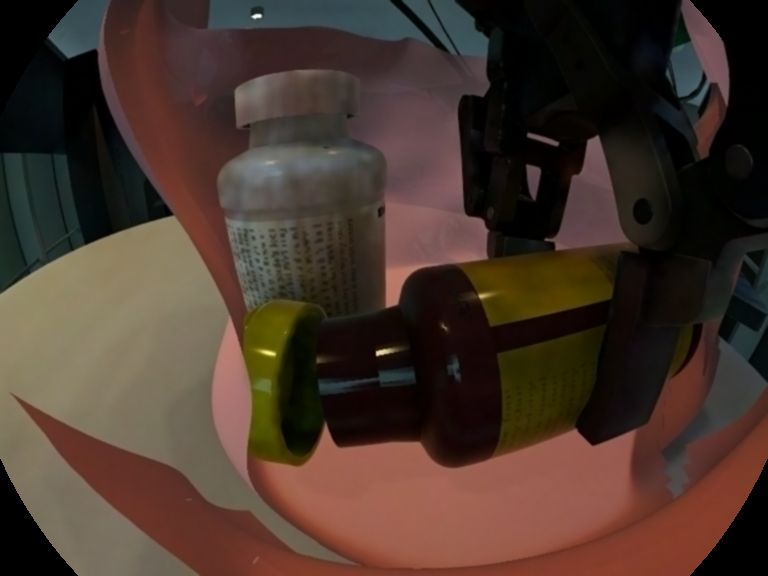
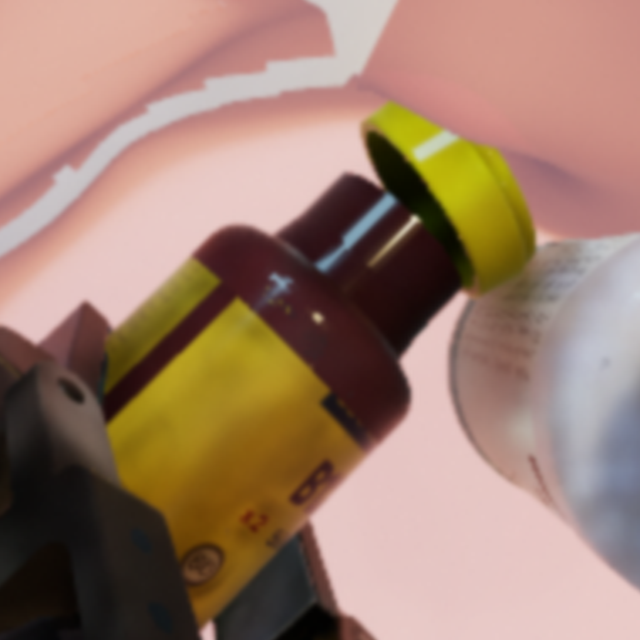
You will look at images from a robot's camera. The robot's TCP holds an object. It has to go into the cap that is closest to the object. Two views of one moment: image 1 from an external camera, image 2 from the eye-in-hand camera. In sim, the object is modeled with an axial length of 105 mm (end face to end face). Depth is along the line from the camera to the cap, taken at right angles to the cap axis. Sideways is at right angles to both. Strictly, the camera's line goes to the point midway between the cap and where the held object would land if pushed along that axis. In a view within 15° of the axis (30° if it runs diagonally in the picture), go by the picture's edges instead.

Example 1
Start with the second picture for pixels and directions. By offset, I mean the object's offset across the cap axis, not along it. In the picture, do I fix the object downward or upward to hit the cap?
Fix it upward in the picture.
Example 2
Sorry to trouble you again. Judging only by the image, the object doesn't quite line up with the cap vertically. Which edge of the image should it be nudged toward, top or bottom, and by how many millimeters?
Top, 1.7 mm
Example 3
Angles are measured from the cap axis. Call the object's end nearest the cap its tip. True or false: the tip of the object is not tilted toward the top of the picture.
False
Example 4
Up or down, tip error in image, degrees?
Up 11.8°
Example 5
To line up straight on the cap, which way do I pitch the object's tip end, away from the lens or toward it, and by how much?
Toward the lens, 5.6°
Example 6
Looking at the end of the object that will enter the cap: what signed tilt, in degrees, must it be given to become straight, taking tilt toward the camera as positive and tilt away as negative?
5.6°
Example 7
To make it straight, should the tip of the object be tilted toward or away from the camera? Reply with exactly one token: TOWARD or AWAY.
TOWARD
